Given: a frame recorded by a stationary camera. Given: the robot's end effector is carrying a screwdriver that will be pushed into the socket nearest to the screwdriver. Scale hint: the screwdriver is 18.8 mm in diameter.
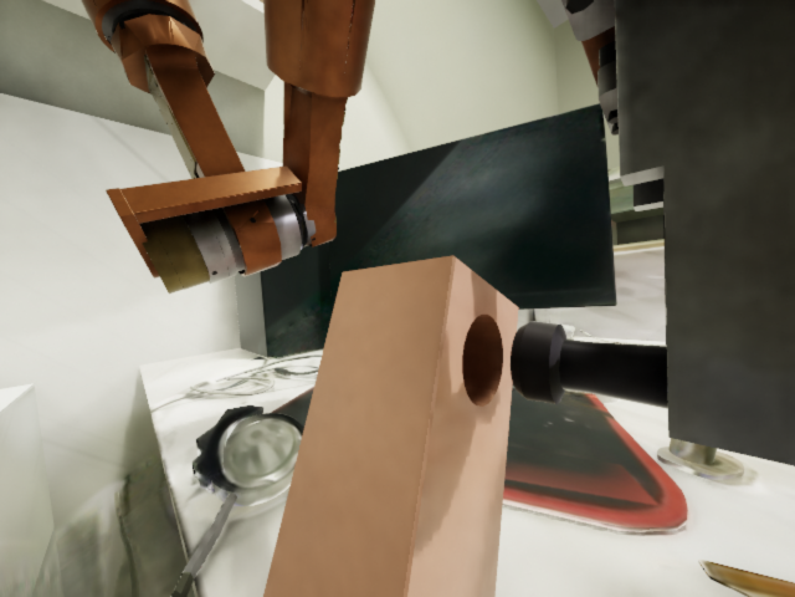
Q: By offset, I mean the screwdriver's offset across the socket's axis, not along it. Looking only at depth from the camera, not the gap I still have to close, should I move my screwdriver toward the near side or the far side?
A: Toward the near side.
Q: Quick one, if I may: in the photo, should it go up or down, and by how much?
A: Down, 1 mm
